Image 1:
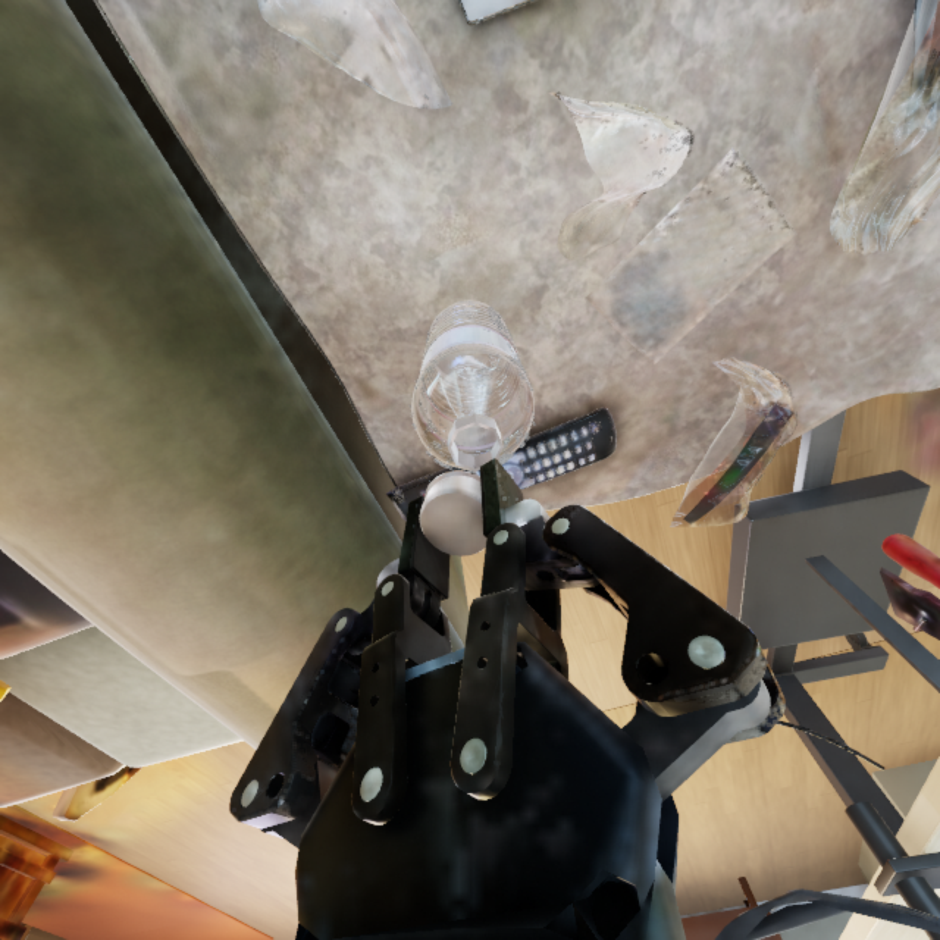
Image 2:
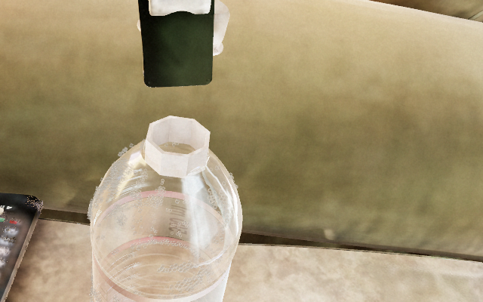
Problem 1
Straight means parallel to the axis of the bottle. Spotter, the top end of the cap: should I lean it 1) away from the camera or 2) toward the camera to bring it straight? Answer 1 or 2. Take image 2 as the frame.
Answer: 2
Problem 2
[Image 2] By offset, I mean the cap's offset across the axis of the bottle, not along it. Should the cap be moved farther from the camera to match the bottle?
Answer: No
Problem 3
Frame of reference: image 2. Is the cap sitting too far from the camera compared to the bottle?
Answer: Yes
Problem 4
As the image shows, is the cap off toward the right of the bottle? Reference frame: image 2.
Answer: No
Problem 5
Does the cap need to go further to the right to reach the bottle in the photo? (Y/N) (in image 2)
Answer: Y
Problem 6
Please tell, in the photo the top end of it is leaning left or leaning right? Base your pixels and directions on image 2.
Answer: right
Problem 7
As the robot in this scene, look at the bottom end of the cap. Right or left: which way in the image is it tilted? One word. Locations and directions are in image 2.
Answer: left
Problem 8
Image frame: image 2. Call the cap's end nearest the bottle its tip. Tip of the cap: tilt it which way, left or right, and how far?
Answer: 9° to the right
